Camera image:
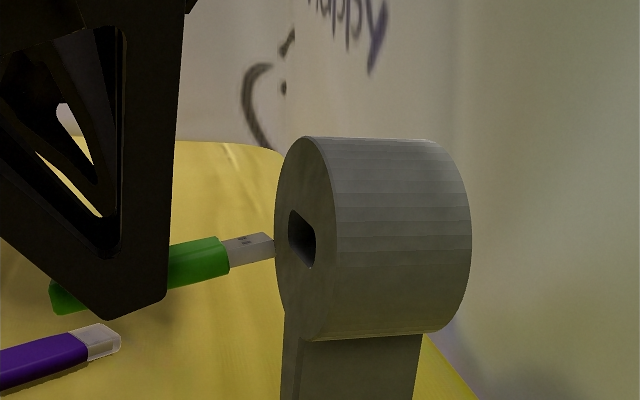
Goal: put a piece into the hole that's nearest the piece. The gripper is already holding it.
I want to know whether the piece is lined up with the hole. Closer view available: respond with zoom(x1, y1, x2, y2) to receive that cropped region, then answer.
zoom(50, 0, 440, 390)
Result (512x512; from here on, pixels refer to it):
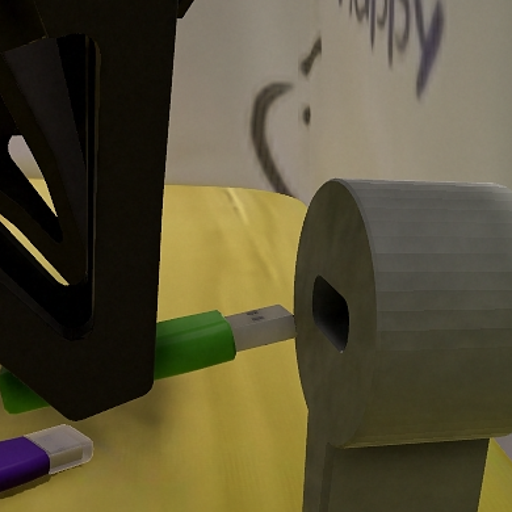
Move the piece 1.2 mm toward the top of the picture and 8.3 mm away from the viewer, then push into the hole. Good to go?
No. That move goes the wrong way. Swing the piece's rear end 12° toward the top of the picture and 6° toward the viewer, pivoting on its leading end. Shift the piece 1.2 mm toward the top of the picture and 8.3 mm toward the viewer. Then guide it straight in.
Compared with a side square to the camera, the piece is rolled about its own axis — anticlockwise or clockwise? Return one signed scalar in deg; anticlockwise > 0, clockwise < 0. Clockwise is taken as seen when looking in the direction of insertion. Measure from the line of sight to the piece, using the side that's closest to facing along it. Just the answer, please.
-12
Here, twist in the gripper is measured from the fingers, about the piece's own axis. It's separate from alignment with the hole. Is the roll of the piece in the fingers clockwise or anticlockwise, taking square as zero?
Anticlockwise
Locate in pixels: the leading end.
(289, 319)
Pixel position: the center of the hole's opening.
(329, 312)
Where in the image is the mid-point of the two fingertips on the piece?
(109, 381)
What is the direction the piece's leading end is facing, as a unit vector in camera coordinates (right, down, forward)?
[0.95, -0.21, 0.25]
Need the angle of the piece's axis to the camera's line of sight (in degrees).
80
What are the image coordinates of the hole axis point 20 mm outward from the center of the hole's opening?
(217, 314)
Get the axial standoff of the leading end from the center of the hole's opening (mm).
5.1
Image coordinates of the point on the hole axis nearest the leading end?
(302, 312)
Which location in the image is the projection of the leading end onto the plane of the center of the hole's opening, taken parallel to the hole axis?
(315, 319)
